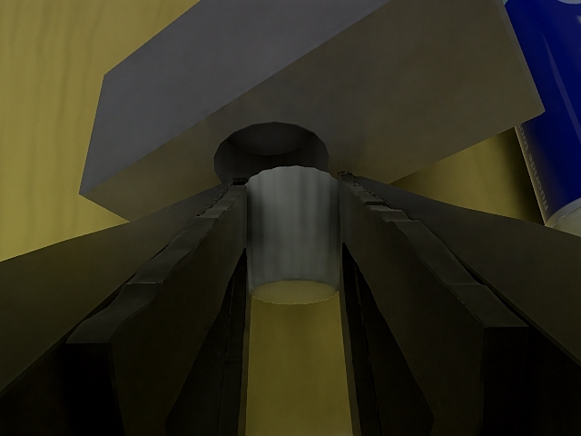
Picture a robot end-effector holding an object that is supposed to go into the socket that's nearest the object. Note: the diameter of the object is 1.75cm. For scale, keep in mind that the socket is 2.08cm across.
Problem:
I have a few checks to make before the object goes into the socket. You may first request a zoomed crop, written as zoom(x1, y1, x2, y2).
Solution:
zoom(210, 90, 450, 330)
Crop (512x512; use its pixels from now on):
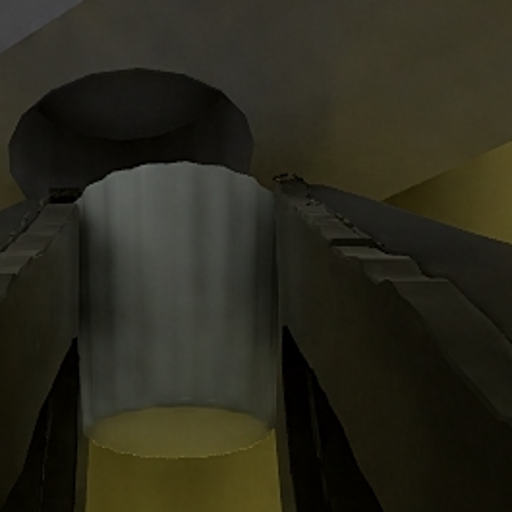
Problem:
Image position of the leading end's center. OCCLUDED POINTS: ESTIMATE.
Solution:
[175, 211]
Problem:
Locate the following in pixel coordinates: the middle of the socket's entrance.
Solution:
[131, 158]
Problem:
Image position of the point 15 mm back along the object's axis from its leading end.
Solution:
[177, 381]
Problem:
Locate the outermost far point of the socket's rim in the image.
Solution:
[139, 233]
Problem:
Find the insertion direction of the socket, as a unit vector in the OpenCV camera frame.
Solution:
[-0.07, -0.82, 0.57]
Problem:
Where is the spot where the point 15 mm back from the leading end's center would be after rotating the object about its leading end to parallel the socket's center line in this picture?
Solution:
[190, 366]
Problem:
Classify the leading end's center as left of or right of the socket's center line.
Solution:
Right
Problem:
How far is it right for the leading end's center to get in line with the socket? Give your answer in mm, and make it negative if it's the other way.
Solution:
-3.3
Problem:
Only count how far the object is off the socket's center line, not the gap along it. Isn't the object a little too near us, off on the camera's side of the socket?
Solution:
No
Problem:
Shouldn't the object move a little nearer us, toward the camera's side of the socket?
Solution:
Yes
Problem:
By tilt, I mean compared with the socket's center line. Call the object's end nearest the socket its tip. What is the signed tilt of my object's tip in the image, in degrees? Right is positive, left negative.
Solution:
3.8°
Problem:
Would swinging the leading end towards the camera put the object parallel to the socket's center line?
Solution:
No
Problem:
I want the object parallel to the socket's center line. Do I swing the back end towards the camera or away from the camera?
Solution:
Towards
